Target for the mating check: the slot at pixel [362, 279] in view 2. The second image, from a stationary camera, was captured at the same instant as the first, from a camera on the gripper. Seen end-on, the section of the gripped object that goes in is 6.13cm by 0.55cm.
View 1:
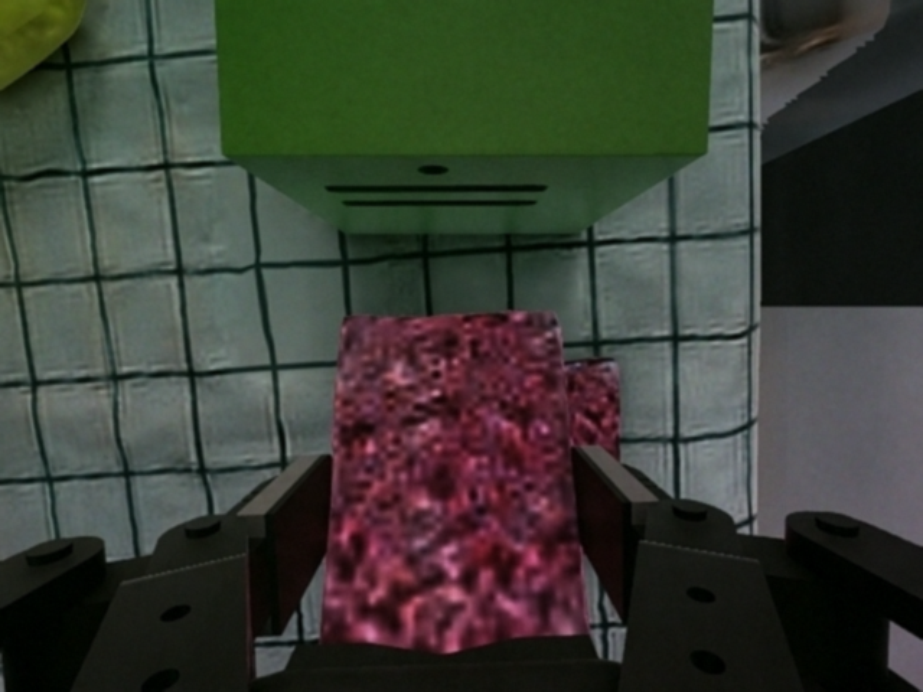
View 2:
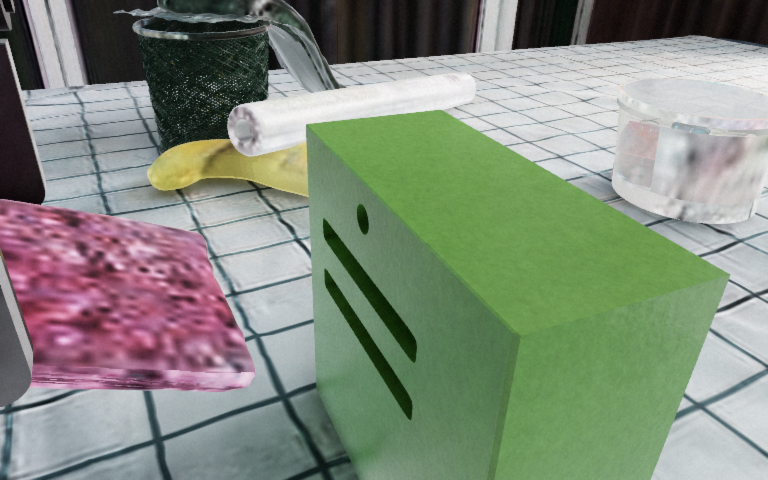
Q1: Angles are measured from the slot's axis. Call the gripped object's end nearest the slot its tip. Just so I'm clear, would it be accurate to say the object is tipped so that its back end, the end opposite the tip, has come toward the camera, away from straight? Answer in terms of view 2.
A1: Yes

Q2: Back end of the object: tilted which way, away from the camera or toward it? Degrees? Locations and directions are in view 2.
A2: Toward the camera, 14.2°

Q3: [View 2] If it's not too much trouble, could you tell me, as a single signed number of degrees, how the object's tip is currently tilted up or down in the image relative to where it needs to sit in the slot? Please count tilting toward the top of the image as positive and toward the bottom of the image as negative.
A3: -17.8°

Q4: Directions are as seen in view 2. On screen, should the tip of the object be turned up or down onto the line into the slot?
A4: up

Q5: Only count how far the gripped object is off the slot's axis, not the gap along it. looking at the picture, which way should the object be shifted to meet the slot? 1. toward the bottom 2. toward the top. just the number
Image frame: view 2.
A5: 1

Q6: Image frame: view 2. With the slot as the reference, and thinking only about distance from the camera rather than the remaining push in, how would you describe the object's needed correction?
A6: Further from the camera

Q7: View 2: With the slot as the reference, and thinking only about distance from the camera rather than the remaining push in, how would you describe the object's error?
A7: Closer to the camera than the target

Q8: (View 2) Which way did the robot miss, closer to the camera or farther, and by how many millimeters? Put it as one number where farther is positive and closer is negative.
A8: -6 mm
